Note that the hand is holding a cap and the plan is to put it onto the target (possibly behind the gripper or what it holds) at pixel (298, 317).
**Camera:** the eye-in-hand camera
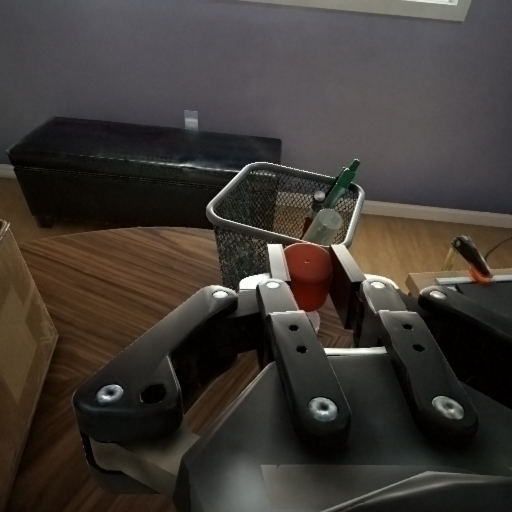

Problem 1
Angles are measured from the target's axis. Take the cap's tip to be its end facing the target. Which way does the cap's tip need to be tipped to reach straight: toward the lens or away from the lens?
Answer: Toward the lens, by 6°.
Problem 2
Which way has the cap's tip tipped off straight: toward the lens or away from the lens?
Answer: Away from the lens, by 6°.
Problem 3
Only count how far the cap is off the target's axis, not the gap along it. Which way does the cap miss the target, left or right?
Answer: left
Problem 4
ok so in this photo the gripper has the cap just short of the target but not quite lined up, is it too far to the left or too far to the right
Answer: too far to the left
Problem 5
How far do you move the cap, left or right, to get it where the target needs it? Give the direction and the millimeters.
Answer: 1.8 mm right
